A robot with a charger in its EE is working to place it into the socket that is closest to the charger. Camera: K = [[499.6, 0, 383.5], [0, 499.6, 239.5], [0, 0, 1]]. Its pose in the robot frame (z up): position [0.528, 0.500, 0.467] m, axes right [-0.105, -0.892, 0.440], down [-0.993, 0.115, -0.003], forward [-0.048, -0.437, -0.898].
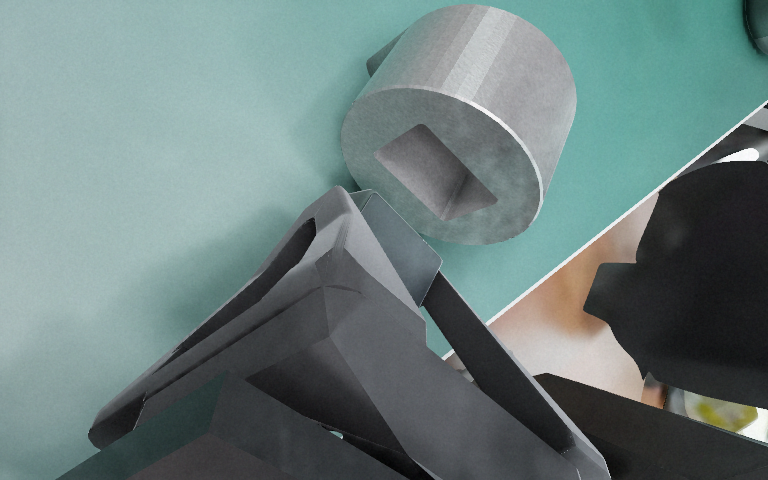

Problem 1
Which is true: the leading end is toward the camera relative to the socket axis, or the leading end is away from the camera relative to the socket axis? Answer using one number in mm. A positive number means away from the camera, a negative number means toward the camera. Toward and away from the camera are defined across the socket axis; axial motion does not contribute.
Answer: +7.5
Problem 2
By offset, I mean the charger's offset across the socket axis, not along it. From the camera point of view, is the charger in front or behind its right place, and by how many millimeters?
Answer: Behind, 7.5 mm
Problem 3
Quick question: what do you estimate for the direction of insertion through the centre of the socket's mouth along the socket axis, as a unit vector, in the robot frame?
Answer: [0.68, -0.68, -0.26]
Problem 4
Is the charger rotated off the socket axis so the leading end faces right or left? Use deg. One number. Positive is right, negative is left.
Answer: +1
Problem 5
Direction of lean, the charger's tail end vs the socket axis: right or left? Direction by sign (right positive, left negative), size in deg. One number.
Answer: -1
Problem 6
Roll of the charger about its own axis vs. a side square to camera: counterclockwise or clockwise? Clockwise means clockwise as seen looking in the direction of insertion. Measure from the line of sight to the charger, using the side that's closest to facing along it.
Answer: clockwise
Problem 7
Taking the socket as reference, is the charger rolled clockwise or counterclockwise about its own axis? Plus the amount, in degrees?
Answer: clockwise, 8°
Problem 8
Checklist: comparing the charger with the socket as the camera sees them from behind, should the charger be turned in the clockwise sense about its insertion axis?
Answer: No
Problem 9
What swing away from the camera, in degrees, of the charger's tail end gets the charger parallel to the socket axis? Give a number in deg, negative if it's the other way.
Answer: -6
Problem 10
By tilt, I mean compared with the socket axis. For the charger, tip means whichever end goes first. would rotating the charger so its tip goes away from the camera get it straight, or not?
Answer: yes
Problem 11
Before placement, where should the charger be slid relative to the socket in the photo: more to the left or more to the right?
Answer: It should be slid more to the right.
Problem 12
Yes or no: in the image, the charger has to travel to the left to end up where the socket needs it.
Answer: No
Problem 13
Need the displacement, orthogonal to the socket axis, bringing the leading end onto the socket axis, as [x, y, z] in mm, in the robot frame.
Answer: [0.2, -3.1, 8.8]
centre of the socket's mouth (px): (433, 177)
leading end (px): (385, 227)
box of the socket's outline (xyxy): [371, 121, 500, 222]
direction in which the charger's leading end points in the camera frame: [0.46, -0.79, 0.41]
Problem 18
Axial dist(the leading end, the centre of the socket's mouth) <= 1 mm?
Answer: no
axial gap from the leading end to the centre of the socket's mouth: 19.8 mm
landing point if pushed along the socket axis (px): (411, 181)
